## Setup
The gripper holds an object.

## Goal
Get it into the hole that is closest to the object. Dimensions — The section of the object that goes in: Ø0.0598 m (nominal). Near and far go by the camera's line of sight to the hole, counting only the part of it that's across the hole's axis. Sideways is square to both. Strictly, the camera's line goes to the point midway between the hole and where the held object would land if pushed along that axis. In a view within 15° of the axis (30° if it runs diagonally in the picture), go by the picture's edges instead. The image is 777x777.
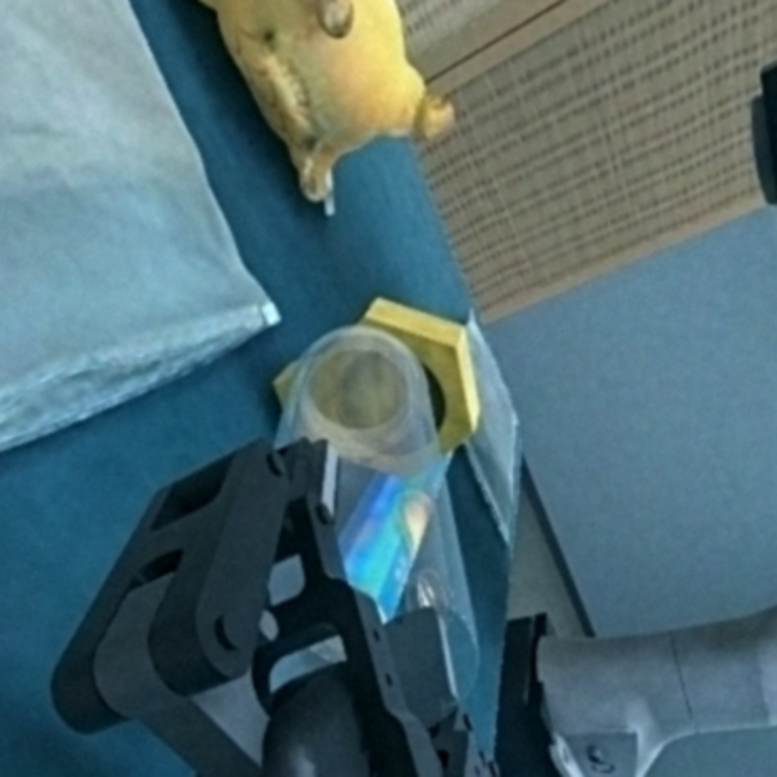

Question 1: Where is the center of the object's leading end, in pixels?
[359, 381]
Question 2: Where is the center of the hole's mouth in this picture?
[388, 405]
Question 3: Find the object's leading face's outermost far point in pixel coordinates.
[335, 427]
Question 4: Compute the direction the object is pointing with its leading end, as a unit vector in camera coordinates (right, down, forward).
[-0.01, -0.61, 0.79]
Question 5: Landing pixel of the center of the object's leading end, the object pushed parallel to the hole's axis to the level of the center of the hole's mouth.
[362, 376]
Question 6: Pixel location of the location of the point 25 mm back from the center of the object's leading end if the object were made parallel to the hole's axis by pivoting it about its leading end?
[346, 401]
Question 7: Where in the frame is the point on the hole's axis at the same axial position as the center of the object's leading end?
[386, 411]
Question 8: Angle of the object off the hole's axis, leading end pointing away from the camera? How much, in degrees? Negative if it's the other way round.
7
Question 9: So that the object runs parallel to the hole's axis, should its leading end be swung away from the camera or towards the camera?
towards
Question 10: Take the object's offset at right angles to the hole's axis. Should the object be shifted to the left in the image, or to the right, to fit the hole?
It should be shifted to the right.
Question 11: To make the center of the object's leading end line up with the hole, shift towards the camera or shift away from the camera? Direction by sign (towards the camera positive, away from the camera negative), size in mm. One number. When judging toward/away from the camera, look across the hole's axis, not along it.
-6.8
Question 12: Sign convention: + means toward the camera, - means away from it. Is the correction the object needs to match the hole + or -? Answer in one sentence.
The correction is -.
